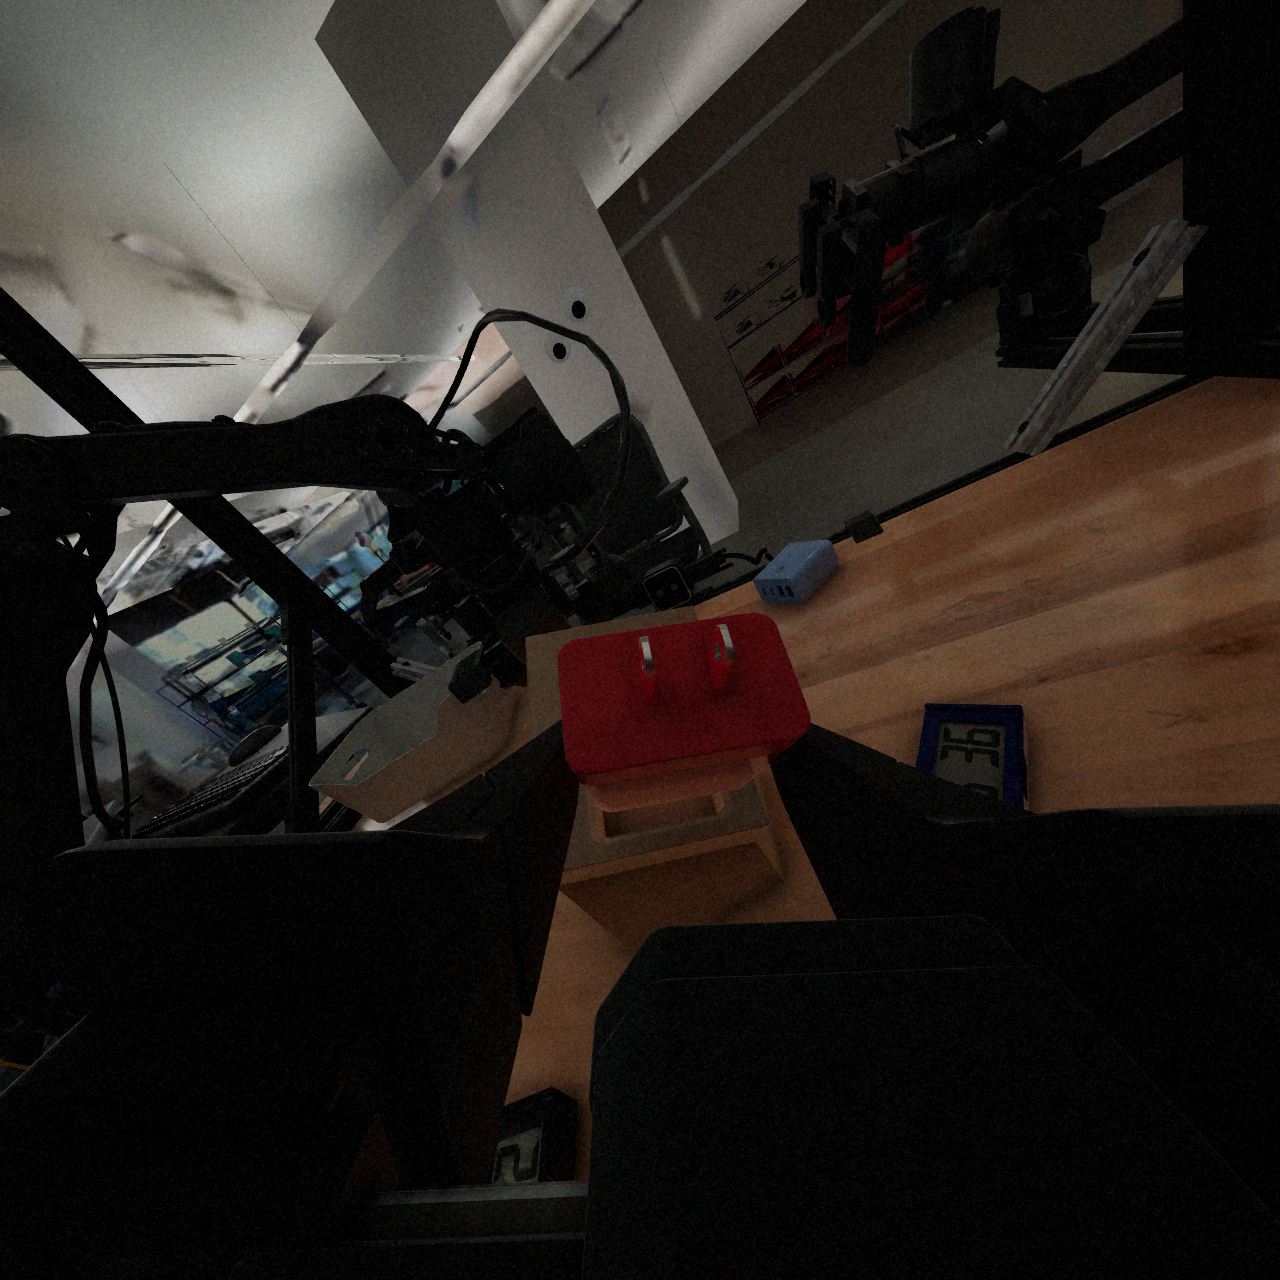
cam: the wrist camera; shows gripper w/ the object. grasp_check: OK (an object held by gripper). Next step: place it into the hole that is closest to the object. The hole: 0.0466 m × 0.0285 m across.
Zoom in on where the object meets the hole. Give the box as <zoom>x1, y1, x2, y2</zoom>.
<zoom>430, 420, 930, 920</zoom>
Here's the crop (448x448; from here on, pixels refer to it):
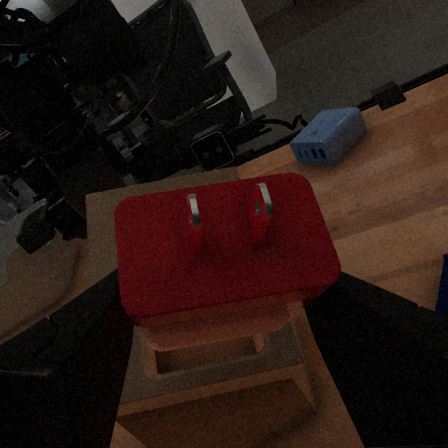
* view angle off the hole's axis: 16.1°
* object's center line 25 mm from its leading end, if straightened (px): (210,269)
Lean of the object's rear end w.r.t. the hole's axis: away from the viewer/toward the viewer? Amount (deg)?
toward, 6.6°
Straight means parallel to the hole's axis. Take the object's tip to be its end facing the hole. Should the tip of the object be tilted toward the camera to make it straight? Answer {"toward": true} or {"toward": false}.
{"toward": true}
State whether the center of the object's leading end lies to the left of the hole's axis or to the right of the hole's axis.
right
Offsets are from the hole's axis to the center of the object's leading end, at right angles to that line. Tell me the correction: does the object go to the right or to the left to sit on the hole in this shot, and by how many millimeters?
To the left, 4.2 millimeters
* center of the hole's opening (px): (201,327)
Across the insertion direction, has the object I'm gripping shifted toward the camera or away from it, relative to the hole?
It has shifted toward the camera.
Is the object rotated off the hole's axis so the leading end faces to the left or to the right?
left
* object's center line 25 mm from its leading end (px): (215,278)
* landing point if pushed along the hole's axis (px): (212,329)
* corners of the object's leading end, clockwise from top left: (140,272), (265,252), (287,329), (150,354)
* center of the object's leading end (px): (211,300)
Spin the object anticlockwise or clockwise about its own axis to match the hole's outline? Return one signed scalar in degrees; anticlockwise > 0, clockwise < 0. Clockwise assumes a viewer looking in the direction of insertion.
1.5
